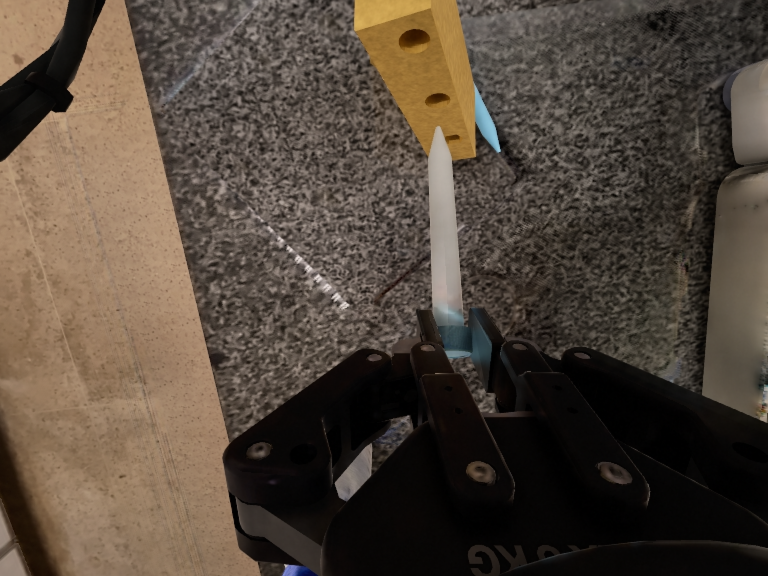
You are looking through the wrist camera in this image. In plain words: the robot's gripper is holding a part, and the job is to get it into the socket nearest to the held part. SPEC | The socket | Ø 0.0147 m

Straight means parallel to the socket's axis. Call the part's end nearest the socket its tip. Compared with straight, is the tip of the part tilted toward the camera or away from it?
The tip is tilted 15° away from the camera.

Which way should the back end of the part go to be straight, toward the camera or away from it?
Away from the camera, by 15°.

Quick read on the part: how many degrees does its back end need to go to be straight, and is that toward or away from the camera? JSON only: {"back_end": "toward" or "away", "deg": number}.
{"back_end": "away", "deg": 15}

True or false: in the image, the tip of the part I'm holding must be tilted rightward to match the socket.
True

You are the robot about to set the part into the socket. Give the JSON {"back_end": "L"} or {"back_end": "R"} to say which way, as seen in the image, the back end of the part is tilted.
{"back_end": "R"}

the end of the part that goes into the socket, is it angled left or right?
left
